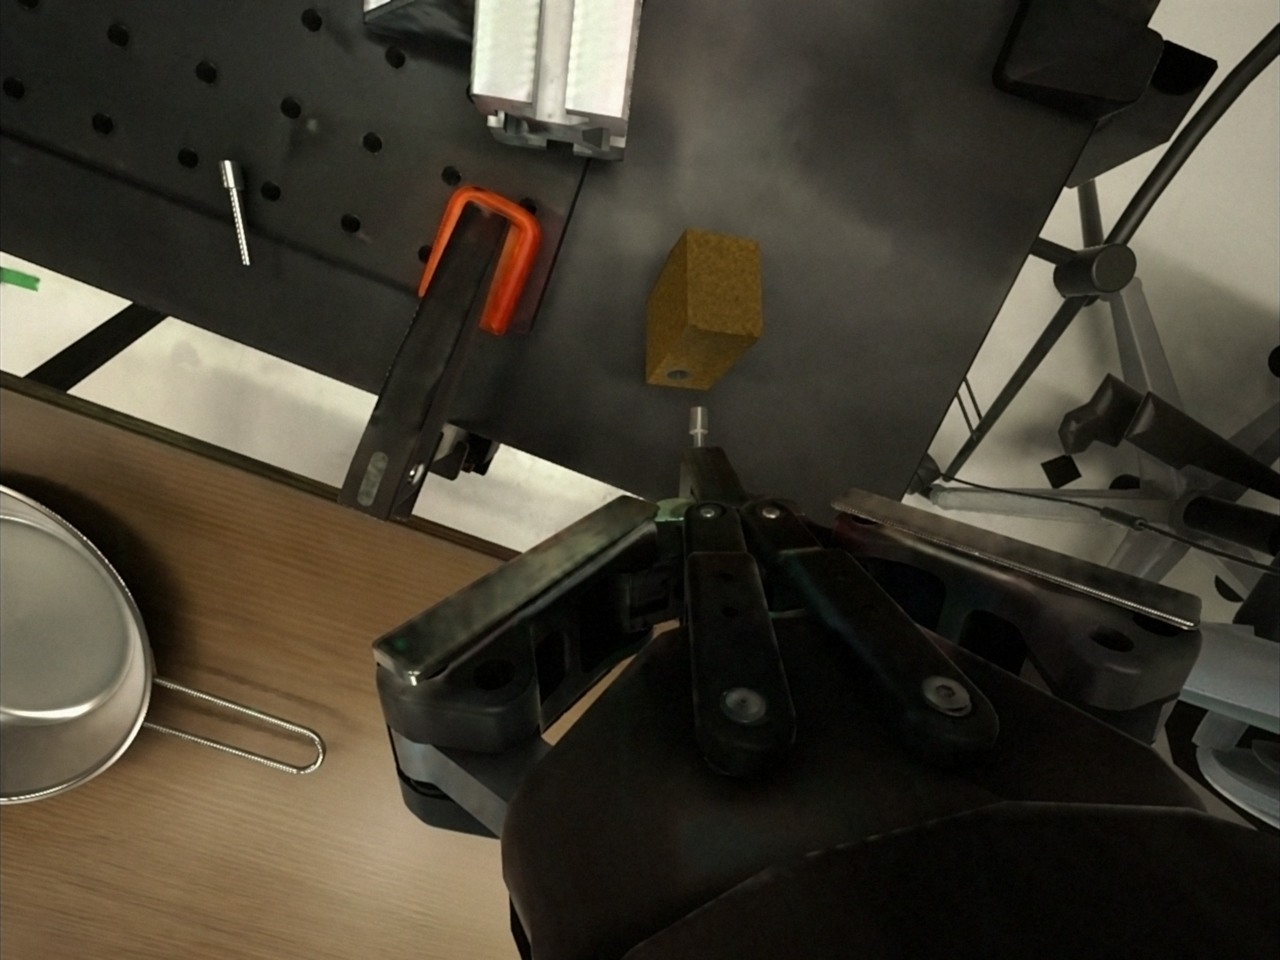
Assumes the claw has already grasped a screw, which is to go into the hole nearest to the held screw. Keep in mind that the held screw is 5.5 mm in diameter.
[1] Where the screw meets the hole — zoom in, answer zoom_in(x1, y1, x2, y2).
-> zoom_in(650, 340, 770, 460)
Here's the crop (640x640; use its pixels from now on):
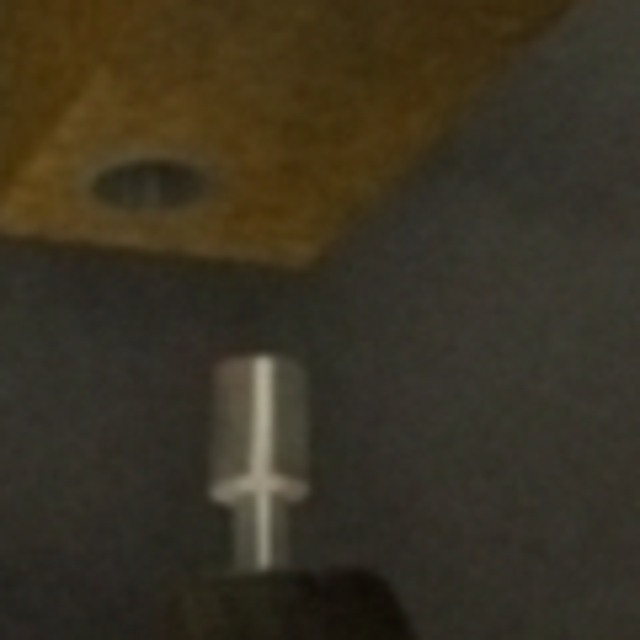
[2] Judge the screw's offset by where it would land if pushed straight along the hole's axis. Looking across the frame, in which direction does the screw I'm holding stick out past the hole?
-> To the right.
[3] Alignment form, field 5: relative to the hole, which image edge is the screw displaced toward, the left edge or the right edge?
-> Right edge
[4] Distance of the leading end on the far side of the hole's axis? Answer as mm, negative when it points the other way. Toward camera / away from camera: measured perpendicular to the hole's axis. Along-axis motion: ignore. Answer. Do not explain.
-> -3
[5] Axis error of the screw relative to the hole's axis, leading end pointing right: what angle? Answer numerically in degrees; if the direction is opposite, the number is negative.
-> 0
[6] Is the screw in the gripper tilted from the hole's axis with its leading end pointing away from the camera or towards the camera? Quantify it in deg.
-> 0°
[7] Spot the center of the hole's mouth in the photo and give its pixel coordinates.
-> (151, 185)
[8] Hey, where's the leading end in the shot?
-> (257, 370)
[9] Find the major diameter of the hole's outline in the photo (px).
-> 122
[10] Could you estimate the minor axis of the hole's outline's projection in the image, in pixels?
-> 49
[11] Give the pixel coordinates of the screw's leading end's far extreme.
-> (256, 386)
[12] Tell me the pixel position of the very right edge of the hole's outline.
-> (213, 184)
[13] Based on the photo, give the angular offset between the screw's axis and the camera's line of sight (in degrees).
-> 70
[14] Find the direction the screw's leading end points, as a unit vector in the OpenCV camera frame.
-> [0.00, -0.97, 0.22]
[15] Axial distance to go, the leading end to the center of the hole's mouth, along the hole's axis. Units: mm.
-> 12 mm
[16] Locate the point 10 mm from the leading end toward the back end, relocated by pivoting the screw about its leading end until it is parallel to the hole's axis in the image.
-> (259, 538)
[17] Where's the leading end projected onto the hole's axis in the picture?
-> (152, 387)
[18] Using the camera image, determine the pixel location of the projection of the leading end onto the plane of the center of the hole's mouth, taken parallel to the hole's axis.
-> (254, 165)
